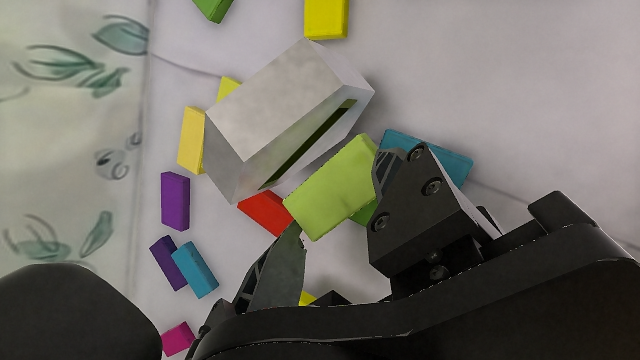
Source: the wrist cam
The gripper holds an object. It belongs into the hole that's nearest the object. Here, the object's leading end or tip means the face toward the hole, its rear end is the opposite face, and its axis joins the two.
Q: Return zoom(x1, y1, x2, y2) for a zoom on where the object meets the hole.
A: zoom(210, 60, 420, 270)
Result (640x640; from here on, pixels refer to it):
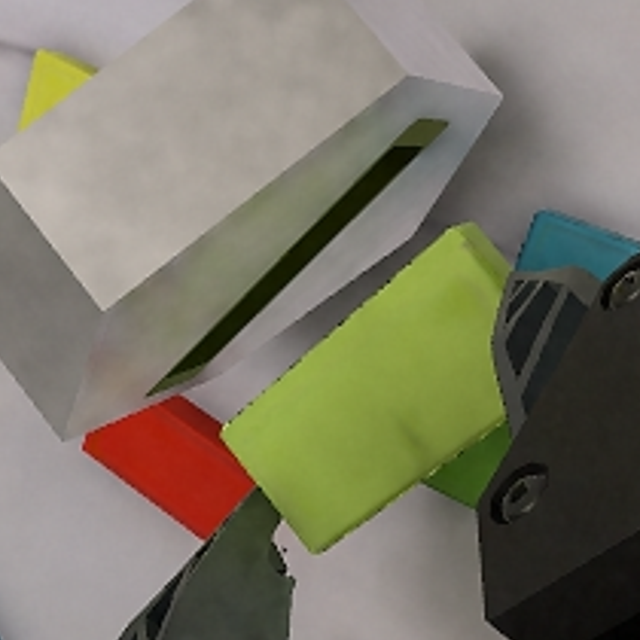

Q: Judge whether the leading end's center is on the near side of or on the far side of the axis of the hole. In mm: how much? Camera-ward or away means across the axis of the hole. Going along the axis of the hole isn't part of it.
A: Hard to tell from this view: somewhere between 8 mm to the near side and 3 mm to the far side. A closer look or another angle would help.

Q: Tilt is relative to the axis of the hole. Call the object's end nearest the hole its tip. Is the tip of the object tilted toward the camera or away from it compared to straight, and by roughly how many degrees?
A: Toward the camera, 2°

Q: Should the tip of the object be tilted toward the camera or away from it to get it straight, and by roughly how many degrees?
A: Away from the camera, 2°
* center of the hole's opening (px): x=287, y=268
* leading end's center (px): x=337, y=330
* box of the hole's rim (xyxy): [162, 145, 425, 380]
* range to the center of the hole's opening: 16.5 cm
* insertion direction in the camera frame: [-0.62, -0.78, 0.10]
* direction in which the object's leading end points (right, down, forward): [-0.62, -0.78, 0.08]
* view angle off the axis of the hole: 77°
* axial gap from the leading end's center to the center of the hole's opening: 15 mm
